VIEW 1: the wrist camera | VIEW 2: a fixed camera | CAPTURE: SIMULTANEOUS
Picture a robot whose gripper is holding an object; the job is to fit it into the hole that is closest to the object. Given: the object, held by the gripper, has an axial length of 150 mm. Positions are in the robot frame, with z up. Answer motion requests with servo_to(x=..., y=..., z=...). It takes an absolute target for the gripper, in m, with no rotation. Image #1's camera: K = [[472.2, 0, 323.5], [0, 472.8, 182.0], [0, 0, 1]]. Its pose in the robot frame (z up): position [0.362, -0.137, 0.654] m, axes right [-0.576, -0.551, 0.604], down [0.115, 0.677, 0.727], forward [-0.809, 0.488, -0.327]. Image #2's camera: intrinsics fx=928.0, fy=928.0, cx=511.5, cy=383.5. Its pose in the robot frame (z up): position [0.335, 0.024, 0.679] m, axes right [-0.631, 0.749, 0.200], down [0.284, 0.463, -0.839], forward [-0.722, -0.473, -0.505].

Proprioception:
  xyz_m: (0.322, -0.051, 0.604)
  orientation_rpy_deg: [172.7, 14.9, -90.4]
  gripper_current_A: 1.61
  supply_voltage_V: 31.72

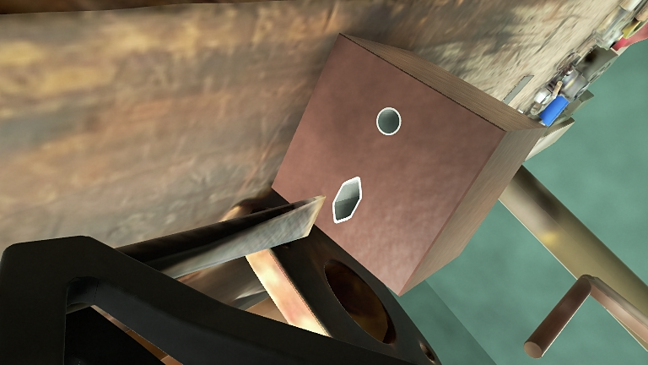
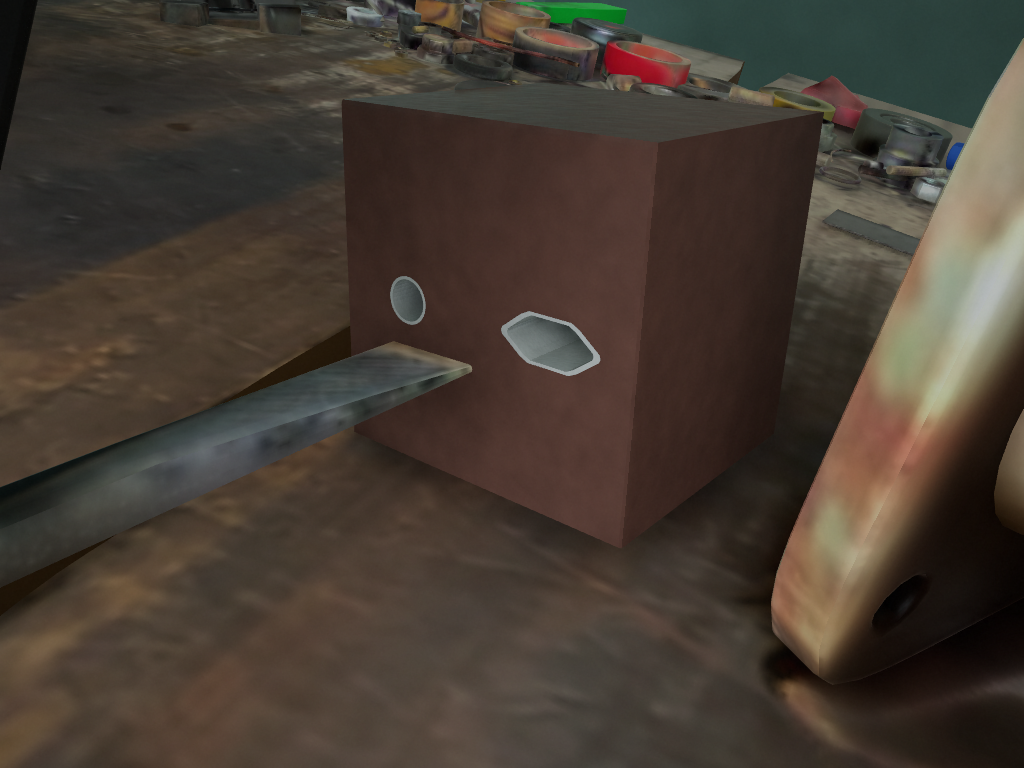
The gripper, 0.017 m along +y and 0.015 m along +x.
servo_to(x=0.337, y=-0.034, z=0.604)
